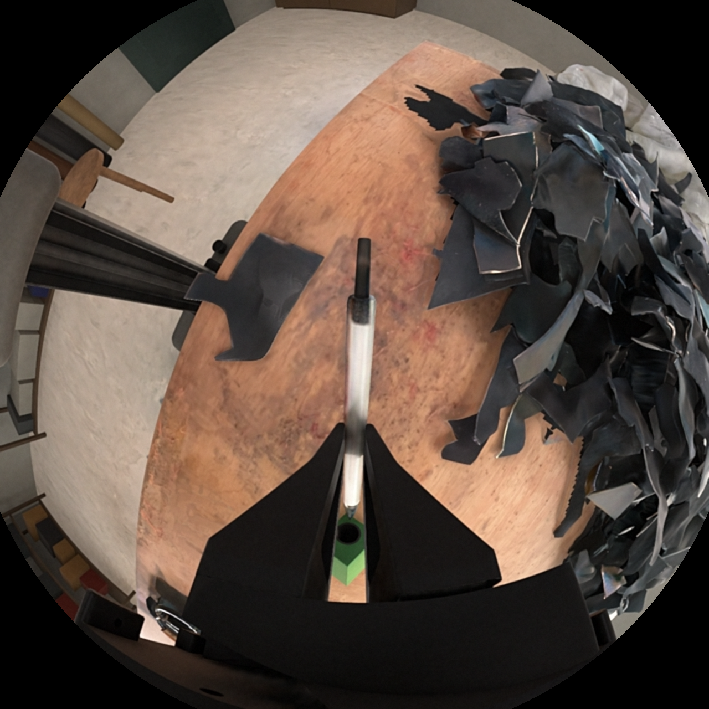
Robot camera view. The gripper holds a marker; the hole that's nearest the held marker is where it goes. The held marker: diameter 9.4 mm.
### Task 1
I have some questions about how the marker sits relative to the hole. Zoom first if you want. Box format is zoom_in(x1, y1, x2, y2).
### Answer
zoom_in(310, 470, 410, 570)
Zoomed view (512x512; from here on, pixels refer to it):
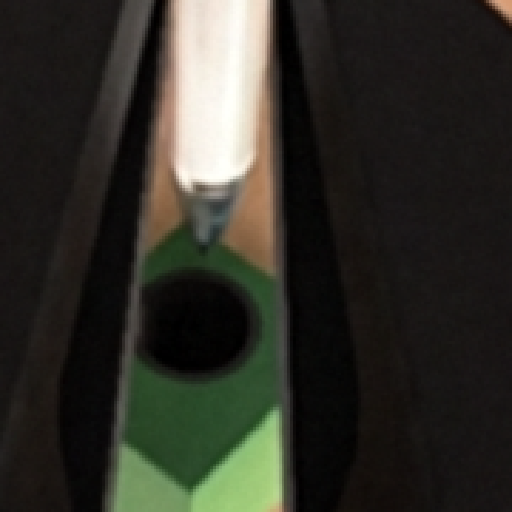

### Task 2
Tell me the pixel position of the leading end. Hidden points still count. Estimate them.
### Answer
[204, 256]

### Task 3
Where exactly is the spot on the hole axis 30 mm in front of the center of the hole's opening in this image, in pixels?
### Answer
[198, 205]

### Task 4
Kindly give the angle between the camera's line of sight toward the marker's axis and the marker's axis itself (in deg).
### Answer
29

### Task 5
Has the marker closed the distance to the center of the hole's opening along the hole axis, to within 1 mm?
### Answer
no

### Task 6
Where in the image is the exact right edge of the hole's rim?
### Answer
[251, 326]

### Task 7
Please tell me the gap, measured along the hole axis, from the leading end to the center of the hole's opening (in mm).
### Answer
4

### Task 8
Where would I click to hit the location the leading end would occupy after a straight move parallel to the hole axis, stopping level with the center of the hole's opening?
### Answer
[203, 272]

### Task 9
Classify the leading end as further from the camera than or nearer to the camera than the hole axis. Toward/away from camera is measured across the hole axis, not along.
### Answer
further

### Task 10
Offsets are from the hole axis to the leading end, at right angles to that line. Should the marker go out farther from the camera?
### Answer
No

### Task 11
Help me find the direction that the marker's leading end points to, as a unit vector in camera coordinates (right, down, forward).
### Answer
[-0.04, 0.90, 0.44]

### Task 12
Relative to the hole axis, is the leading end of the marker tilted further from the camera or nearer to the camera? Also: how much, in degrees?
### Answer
1° nearer

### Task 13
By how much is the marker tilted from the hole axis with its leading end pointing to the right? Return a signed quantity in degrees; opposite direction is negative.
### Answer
0

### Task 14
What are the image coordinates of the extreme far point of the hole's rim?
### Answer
[196, 277]
